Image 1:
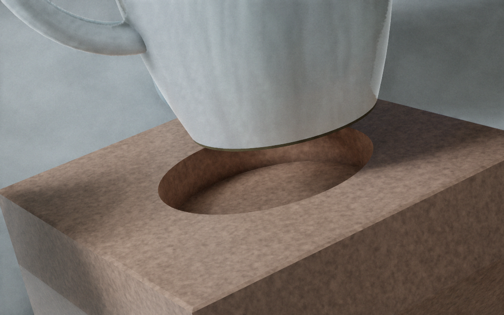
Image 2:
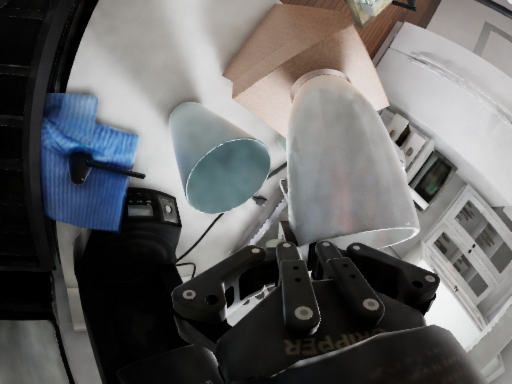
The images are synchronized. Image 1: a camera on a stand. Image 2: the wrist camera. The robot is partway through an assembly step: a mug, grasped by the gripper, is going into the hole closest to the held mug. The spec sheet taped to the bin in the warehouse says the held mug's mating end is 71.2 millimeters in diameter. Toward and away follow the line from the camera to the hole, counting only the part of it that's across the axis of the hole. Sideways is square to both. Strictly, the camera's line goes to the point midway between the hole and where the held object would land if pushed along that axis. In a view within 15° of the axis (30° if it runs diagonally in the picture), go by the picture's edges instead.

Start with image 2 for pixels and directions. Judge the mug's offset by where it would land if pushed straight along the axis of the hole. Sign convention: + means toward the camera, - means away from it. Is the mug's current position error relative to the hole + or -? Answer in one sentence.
The error is +.
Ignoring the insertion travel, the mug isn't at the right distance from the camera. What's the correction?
Move it farther from the camera.
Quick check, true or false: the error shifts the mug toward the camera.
True
